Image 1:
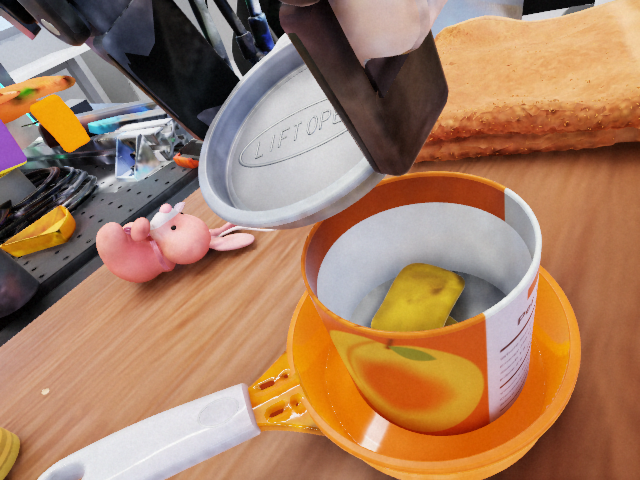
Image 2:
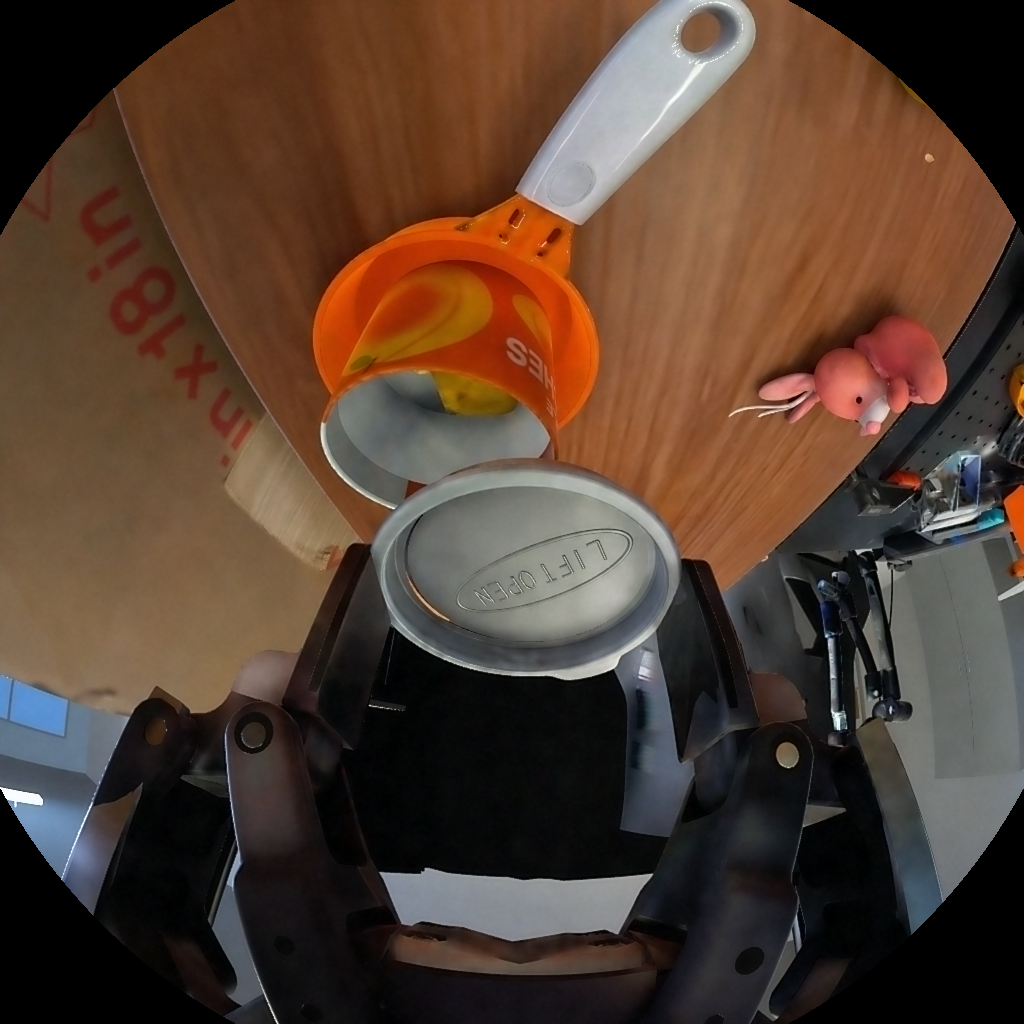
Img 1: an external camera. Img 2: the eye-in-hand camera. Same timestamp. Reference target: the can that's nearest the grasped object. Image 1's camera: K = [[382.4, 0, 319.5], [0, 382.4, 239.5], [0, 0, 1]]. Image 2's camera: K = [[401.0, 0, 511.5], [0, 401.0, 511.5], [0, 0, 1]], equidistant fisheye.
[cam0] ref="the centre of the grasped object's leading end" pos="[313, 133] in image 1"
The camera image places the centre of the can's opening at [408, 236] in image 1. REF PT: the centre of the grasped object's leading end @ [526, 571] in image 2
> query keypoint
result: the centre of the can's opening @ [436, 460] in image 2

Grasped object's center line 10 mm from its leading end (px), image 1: [293, 106]
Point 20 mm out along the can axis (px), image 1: [396, 177]
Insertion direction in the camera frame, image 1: [0.30, 0.73, 0.62]
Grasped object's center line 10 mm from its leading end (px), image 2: [525, 606]
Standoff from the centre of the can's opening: 30.1 mm
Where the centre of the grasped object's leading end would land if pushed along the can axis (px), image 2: [528, 463]
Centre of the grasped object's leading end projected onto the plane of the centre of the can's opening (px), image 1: [342, 217]

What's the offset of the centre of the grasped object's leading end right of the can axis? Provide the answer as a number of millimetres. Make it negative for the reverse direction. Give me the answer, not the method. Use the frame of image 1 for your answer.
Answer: -17.2

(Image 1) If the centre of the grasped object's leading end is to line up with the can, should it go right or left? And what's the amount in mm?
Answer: 17.2 mm right

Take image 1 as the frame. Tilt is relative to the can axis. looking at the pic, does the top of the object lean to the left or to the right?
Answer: left

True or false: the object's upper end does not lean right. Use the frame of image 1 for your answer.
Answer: true

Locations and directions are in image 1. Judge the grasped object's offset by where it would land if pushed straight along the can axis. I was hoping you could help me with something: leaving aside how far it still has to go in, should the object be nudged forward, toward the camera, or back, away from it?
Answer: forward

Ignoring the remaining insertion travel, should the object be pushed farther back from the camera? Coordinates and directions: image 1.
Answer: No.

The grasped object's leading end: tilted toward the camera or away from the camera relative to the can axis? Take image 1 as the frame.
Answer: Away

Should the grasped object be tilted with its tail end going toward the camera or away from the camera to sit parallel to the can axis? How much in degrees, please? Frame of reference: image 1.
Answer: 16° away

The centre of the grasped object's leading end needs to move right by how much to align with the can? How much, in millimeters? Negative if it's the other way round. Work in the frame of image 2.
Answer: -24.1
